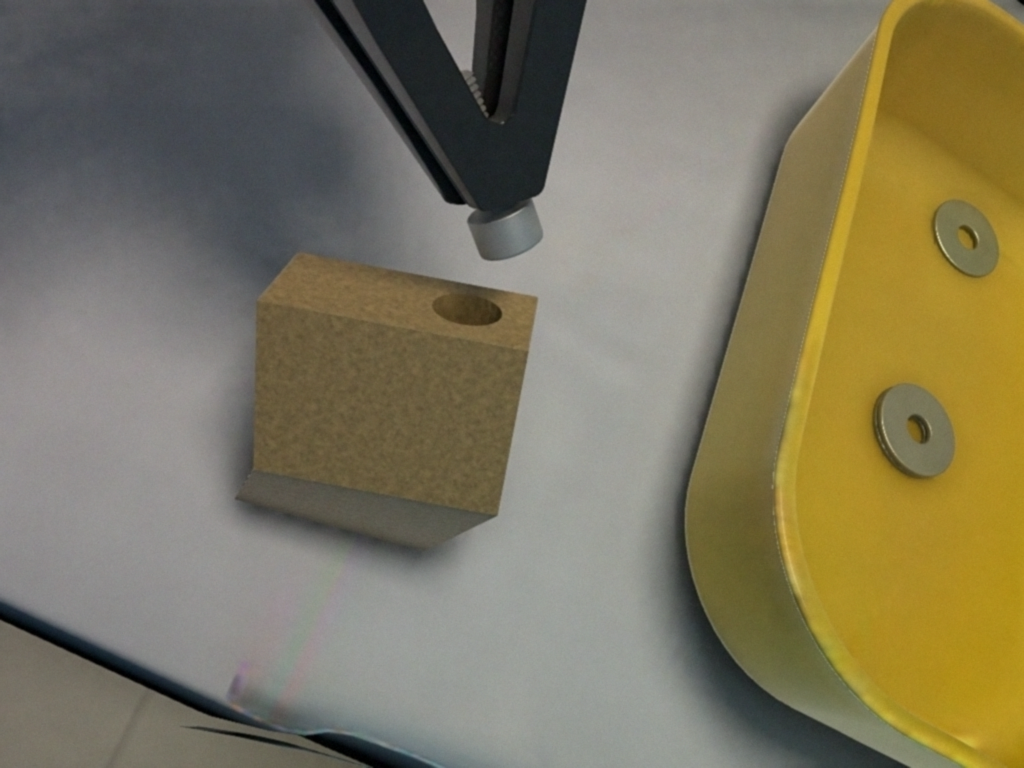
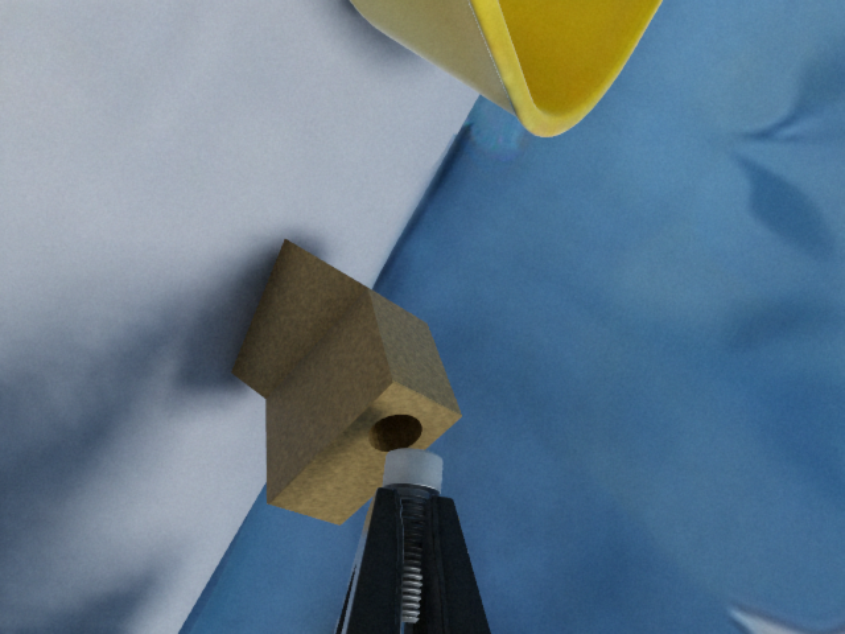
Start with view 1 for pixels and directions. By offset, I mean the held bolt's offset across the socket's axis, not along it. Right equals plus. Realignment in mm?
-6.7 mm
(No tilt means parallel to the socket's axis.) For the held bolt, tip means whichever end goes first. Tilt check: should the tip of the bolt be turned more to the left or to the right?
left
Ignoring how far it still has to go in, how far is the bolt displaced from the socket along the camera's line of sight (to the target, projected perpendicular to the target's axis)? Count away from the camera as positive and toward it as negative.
+2.7 mm
